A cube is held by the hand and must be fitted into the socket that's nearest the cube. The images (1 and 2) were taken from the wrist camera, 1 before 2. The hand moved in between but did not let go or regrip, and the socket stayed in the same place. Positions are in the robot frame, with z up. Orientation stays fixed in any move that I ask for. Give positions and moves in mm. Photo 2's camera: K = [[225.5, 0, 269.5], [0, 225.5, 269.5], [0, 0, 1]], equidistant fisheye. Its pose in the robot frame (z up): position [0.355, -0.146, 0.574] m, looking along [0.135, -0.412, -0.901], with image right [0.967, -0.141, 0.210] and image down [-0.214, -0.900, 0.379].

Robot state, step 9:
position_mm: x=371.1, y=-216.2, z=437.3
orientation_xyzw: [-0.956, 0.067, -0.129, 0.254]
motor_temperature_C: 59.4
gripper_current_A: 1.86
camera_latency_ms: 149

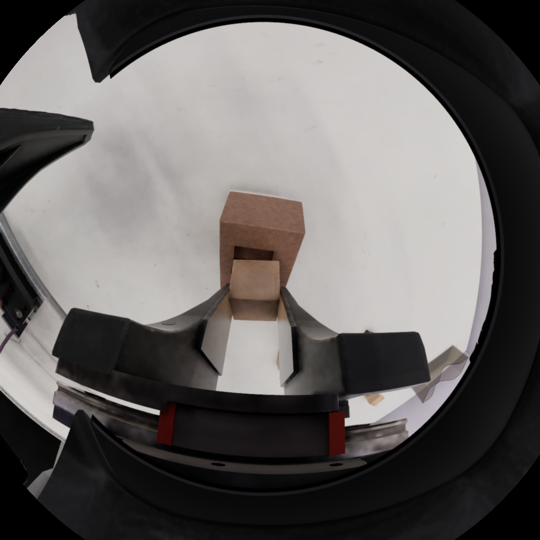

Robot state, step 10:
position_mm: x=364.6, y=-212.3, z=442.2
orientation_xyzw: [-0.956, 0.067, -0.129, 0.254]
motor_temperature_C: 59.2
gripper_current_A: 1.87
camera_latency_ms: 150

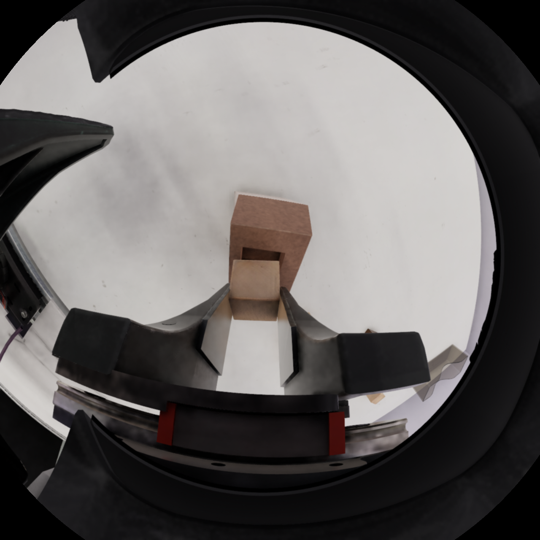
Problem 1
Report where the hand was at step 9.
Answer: x=371.1, y=-216.2, z=437.3

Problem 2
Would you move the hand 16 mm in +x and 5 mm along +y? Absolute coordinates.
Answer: x=380.6, y=-207.3, z=442.2
